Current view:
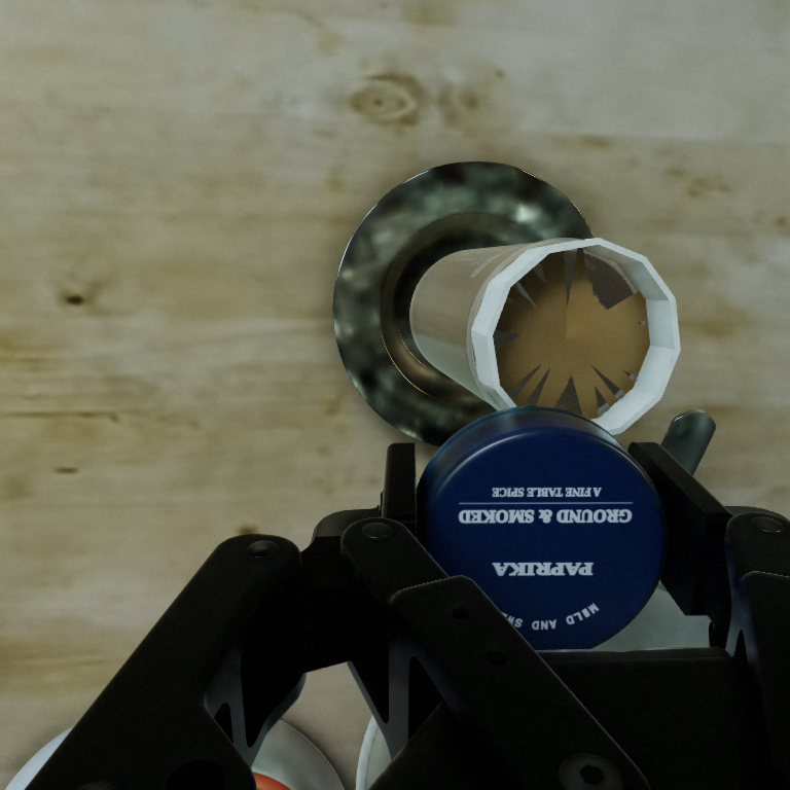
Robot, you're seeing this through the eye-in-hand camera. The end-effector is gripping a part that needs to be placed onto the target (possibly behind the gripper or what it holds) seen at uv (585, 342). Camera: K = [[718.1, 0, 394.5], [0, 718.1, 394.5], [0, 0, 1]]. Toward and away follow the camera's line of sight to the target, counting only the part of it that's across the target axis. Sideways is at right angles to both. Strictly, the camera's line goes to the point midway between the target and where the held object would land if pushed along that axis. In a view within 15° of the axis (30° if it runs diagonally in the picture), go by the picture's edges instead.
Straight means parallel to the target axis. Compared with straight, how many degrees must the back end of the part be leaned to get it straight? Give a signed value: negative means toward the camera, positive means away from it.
+6°
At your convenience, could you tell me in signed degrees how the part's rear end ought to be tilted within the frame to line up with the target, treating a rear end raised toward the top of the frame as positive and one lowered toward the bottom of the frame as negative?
+7°
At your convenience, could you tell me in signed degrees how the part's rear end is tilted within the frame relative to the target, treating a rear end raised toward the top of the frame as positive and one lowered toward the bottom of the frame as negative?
-7°
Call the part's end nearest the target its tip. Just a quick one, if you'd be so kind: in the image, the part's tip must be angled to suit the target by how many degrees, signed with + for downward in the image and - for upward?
+7°
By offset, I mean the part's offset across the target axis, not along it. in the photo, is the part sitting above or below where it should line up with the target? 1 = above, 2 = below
2
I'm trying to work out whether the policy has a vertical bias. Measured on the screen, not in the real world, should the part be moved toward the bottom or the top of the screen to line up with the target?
Top
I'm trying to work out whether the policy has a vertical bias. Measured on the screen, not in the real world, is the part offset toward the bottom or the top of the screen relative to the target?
Bottom
